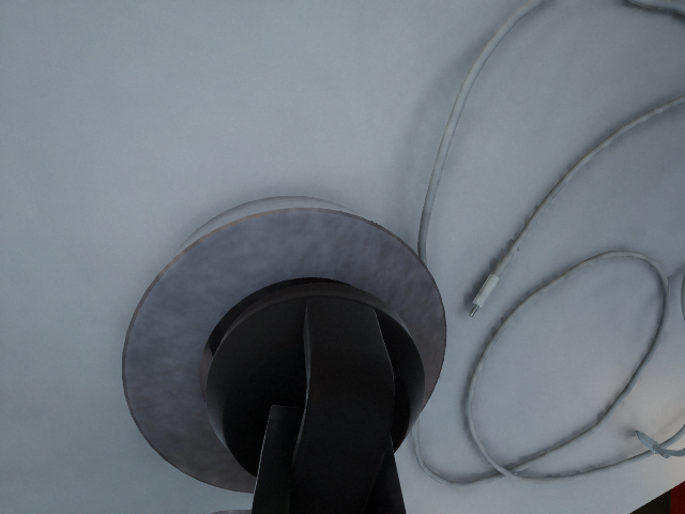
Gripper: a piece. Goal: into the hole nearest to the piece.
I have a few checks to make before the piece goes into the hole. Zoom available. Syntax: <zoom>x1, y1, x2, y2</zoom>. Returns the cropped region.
<zoom>90, 104, 500, 514</zoom>
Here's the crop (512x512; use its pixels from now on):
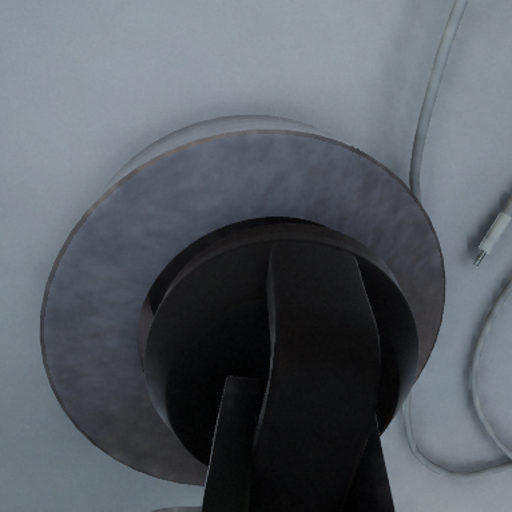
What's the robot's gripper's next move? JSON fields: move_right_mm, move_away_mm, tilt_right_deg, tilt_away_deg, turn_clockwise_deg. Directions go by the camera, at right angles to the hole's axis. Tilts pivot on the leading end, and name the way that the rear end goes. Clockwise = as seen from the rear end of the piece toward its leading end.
{"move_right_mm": -4.7, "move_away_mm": 0.1, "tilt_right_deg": 9, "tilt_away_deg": 2, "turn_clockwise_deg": 0}
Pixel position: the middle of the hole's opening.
[266, 329]
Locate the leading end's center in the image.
[284, 338]
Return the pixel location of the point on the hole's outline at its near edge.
[235, 220]
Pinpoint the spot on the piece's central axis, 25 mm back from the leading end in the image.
[287, 399]
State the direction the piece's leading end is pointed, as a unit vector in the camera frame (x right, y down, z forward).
[-0.09, -0.29, 0.95]
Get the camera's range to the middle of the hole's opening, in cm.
14.5 cm
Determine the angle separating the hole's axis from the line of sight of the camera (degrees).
35
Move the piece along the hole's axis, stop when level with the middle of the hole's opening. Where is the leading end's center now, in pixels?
[280, 324]
